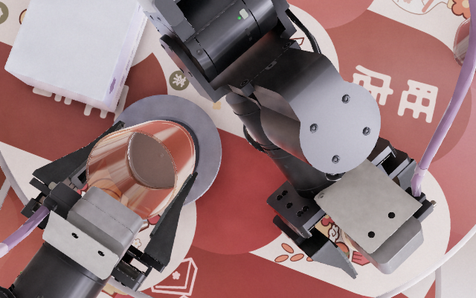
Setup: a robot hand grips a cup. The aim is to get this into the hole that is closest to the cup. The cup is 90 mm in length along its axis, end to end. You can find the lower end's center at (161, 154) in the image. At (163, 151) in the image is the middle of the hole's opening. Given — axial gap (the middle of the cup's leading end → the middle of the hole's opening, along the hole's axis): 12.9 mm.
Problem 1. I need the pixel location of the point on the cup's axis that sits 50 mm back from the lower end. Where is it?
(146, 165)
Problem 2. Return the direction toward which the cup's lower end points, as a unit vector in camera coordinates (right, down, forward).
[0.10, -0.16, 0.98]
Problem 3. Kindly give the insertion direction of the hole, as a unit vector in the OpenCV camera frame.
[-0.07, 0.10, 0.99]
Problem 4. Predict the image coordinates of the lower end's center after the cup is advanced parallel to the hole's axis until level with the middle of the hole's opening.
(162, 155)
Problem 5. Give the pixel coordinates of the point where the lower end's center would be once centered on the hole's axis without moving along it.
(162, 150)
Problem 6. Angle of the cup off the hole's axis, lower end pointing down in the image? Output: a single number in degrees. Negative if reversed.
-15
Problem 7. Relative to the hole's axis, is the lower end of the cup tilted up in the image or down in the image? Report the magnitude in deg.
Up, 15°
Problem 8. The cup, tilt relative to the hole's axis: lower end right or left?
Right
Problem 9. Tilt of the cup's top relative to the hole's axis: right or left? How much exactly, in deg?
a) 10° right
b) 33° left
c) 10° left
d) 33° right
c
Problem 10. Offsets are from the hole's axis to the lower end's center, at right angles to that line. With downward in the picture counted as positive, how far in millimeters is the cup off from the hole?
+4.0 mm
